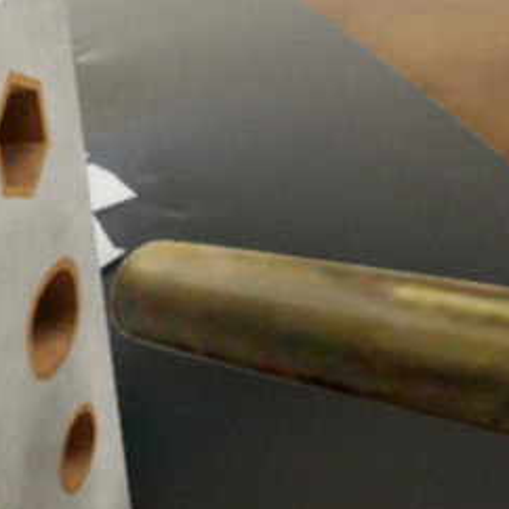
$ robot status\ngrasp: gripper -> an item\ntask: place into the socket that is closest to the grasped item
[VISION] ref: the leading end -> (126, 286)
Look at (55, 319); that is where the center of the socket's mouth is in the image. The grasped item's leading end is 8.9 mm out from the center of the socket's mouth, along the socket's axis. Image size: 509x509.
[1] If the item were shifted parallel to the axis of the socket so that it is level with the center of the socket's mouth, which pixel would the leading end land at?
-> (58, 281)

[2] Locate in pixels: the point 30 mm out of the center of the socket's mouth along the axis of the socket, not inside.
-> (317, 347)

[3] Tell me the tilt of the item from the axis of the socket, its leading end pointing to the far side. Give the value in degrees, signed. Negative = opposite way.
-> +6.6

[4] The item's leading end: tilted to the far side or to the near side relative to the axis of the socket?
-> Far side

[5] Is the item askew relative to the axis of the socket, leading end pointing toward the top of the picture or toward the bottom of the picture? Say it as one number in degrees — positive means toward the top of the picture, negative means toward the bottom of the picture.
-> +6.6

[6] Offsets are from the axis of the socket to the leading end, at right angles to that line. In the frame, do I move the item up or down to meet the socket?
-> down

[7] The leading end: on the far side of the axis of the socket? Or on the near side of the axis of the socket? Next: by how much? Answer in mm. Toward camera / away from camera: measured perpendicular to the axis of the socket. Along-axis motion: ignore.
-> Near side, 0.7 mm
